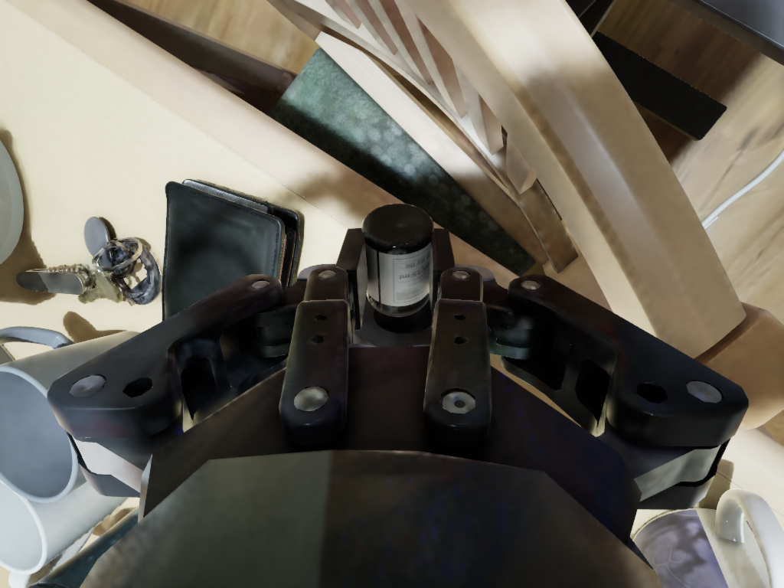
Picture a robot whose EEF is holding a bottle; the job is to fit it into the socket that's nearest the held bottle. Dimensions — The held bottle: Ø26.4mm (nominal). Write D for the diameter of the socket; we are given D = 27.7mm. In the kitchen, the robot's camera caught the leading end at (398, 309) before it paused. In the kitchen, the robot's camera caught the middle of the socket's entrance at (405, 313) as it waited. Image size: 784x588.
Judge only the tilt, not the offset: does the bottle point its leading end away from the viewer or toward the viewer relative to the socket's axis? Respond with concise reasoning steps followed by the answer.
Leading end at (398, 309)
30 mm back along its center line: (397, 256)
If it were straight, that would be at (393, 247)
The difference has a component of 7.8 px toward the viewer
At about 1.25 px/mm, that's 7.8 / 1.25 = 6.2 mm
Its back end leans asin(6.2 / 30) = 12° that way, so its leading end points away from the viewer
So: Away

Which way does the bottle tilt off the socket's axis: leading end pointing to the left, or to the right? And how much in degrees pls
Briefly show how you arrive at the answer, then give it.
Leading end at (398, 309)
30 mm back along its center line: (397, 256)
If it were straight, that would be at (393, 247)
The difference has a component of 3.3 px to the right
At about 2.59 px/mm, that's 3.3 / 2.59 = 1.3 mm
Its back end leans asin(1.3 / 30) = 2° that way, so its leading end points to the left
So: Left, 2 degrees

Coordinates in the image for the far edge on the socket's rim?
(404, 295)

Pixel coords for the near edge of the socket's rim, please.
(407, 333)

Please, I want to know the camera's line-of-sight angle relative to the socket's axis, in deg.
54 degrees

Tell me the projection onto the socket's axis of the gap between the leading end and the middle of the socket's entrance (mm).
2.4 mm

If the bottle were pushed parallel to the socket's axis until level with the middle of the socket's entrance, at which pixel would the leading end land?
(398, 313)

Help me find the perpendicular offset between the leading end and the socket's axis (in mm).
3.1 mm
